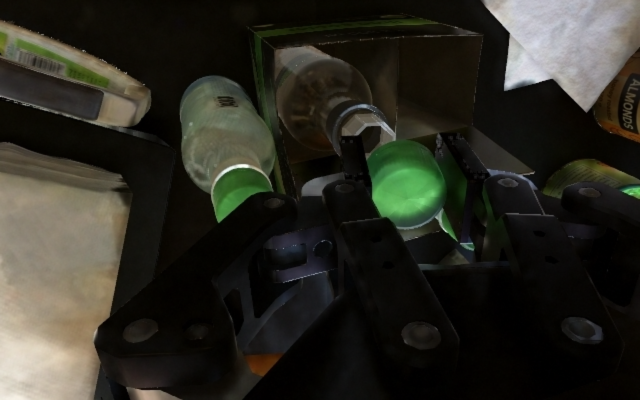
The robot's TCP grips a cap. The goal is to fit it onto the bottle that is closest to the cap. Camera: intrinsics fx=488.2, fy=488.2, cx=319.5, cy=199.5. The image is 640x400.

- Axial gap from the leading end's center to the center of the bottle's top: 34.0 mm
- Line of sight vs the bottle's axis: 28 degrees

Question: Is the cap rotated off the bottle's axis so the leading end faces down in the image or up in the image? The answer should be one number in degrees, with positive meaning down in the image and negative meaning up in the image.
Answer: -7

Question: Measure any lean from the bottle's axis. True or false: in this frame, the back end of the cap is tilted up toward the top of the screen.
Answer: False
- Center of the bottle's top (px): (373, 145)

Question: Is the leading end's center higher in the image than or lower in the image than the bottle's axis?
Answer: Higher

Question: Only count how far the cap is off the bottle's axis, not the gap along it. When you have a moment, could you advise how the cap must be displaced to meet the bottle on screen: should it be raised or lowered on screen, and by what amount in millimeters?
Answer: Lowered, 1.4 mm
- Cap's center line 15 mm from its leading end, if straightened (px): (418, 190)
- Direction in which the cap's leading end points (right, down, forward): [-0.02, -0.53, 0.85]
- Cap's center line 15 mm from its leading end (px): (406, 196)
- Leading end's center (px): (399, 173)

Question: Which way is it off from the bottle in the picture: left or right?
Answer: Left
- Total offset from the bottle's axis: 3.7 mm
